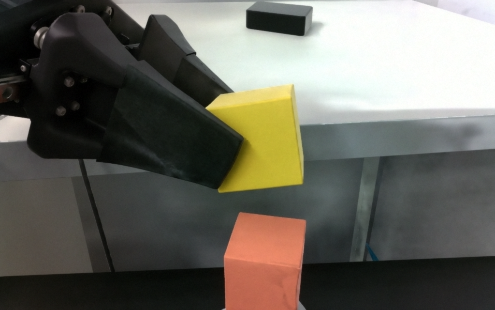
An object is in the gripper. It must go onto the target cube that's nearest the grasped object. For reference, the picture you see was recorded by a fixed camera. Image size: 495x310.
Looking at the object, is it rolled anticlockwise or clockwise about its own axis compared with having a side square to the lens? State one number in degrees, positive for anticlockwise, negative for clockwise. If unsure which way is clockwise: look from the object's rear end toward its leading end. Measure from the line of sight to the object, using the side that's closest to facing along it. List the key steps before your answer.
Across its leading end, its midline runs from (225, 178) to (303, 170)
Square to the camera, that would run from (225, 180) to (303, 168)
So it's rolled about 8° clockwise
Final answer: -8
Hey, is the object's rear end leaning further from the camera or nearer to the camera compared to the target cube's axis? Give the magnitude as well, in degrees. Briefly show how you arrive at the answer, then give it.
If it were straight, the object would be seen about 59° from end-on
It's seen about 71° from end-on
Its rear end leans 71 - 59 = 12° further from the camera, so its leading end points nearer to the camera
Final answer: further, 12°
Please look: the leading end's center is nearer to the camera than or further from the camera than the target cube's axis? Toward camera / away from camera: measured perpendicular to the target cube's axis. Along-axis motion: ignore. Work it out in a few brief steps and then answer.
Leading end at (264, 174), target cube at (267, 236)
Gap along the axis ≈ 35.7 mm
Pushed straight on, it lands at (262, 239)
Its miss has a component of 2.5 px nearer to the camera
Scale that way ≈ 1.37 px/mm
Offset = 2.5 / 1.37 = 1.8 mm
Final answer: nearer
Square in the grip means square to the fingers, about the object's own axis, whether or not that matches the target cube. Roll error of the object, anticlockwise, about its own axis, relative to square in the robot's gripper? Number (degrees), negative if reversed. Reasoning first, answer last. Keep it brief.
Across its leading end, its midline runs from (225, 178) to (303, 170)
Square in the fingers, that would run from (227, 177) to (303, 172)
So it's rolled about 7° anticlockwise
Final answer: 7
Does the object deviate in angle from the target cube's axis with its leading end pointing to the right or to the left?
right
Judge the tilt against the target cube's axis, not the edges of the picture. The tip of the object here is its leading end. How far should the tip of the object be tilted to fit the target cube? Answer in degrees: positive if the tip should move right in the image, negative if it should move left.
-10°
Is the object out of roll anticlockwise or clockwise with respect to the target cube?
anticlockwise
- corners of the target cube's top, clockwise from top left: (238, 211), (306, 219), (301, 267), (222, 256)
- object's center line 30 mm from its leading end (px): (253, 106)
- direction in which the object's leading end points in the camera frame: [0.16, 0.95, 0.28]
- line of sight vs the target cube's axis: 50°
